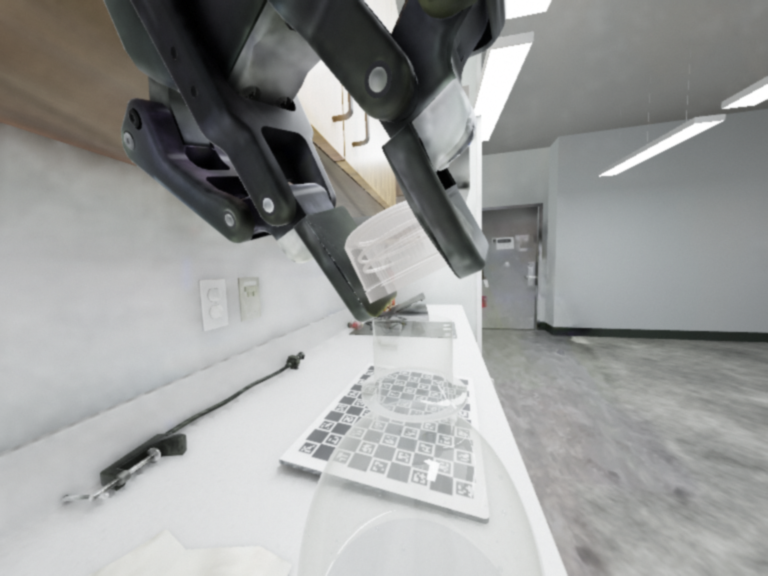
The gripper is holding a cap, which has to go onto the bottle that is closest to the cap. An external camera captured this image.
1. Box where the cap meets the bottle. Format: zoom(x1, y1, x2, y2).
zoom(260, 140, 560, 440)
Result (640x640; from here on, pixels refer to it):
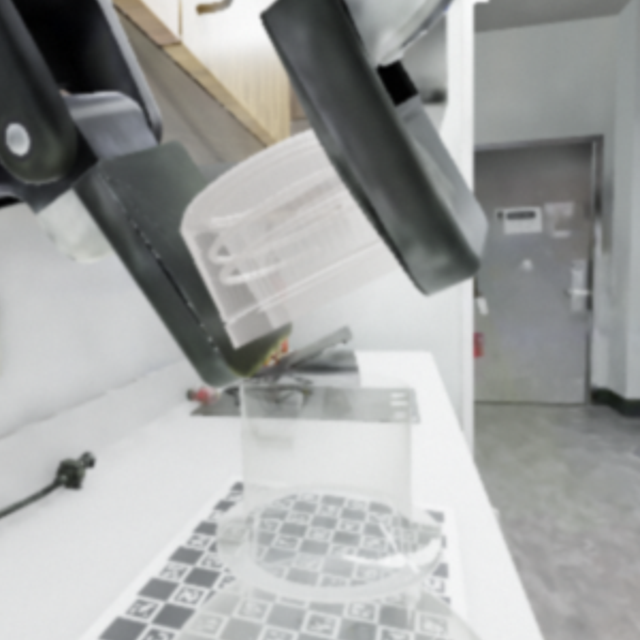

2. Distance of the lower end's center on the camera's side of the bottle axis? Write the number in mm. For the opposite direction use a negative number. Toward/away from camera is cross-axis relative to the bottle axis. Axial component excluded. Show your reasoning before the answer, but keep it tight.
Lower end at (333, 300), bottle at (326, 516)
Gap along the axis ≈ 30.4 mm
Pushed straight on, it lands at (336, 507)
Its miss has a component of 8.9 px away from the camera
Scale that way ≈ 3.06 px/mm
Offset = 8.9 / 3.06 = 2.9 mm
So: -2.9

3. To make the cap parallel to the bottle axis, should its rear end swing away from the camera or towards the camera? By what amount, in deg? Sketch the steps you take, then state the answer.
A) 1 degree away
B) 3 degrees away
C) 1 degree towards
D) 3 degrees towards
If it were straight, the cap would be seen about 87° from end-on
It's seen about 90° from end-on
Its rear end leans 90 - 87 = 3° away from the camera, so its lower end points towards the camera
So: D

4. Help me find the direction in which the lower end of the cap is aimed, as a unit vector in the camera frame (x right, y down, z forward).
[0.44, 0.90, -0.03]

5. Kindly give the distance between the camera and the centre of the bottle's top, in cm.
8.2 cm

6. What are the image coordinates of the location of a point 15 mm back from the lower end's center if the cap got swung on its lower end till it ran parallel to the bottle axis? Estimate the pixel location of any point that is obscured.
(331, 193)
